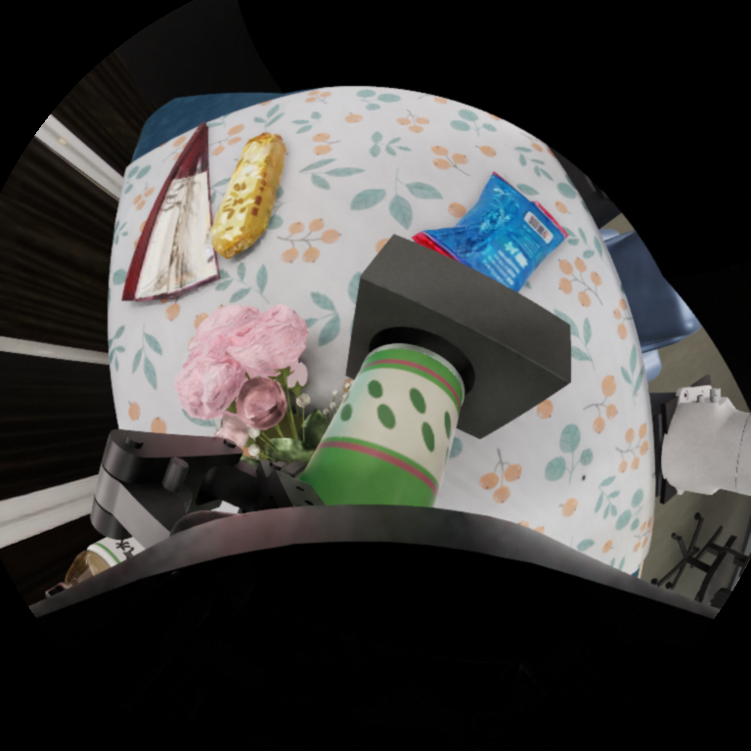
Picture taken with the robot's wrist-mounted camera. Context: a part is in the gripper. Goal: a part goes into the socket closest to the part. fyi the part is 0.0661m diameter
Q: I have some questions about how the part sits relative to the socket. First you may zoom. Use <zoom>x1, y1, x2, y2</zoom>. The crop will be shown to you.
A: <zoom>300, 280, 540, 520</zoom>
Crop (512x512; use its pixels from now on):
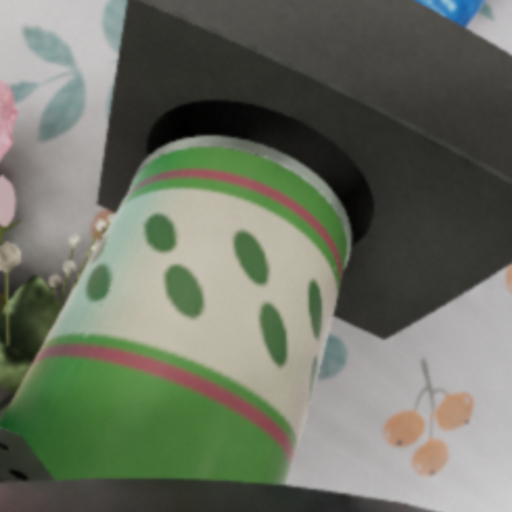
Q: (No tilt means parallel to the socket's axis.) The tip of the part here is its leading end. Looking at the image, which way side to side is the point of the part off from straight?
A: Left
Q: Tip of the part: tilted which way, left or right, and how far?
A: 2° to the left
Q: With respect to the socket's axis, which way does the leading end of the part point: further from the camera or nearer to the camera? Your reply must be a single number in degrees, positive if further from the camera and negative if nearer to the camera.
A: 9
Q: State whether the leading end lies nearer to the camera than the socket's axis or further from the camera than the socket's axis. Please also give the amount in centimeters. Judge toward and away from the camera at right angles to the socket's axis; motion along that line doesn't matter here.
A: further, 0.57 cm
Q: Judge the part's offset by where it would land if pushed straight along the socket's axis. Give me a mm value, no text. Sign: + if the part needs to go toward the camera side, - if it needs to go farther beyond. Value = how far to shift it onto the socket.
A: 5.7
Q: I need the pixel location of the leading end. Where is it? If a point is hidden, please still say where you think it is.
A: [238, 224]
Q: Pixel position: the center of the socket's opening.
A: [256, 187]
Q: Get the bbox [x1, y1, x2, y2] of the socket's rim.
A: [147, 100, 373, 256]
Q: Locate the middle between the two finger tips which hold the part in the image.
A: [121, 489]
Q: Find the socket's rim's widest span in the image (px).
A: 239 px
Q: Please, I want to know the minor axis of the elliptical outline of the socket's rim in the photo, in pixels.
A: 135 px
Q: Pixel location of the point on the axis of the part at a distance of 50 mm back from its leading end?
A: [180, 371]
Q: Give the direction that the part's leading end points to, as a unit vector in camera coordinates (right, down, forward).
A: [0.36, -0.70, 0.61]
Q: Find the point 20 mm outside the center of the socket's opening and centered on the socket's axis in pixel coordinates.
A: [232, 243]
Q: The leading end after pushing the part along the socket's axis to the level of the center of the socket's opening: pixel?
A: [250, 196]
